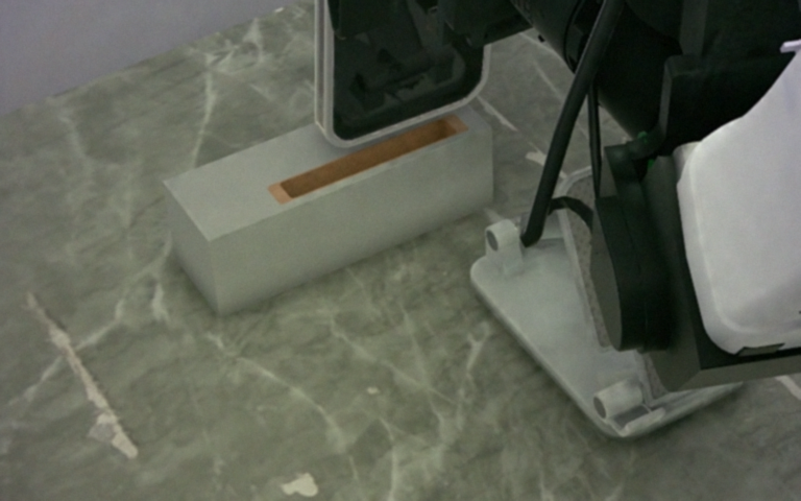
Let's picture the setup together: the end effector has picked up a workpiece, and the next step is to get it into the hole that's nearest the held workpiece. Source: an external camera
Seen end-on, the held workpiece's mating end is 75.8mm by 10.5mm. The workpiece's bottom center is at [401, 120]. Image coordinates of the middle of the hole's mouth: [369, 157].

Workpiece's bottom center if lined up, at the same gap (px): [368, 142]
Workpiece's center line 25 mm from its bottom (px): [403, 73]
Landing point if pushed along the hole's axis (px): [402, 135]
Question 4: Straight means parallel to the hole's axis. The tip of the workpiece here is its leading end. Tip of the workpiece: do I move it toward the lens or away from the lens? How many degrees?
Toward the lens, 4.3°
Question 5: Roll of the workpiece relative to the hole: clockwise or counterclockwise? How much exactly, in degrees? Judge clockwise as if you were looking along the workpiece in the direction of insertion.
0.2° counterclockwise
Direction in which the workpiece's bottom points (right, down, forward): [-0.04, 0.69, 0.72]
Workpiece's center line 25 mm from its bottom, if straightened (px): [398, 70]
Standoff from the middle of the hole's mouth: 7.9 mm
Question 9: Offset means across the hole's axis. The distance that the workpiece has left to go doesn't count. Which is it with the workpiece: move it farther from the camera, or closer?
Move it closer to the camera, 13.2 mm.
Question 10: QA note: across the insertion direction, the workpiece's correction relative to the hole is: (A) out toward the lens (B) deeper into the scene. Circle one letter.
A
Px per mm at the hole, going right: 2.5
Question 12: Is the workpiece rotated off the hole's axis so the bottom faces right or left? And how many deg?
4.4° left
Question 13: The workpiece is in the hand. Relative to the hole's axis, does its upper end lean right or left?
Right
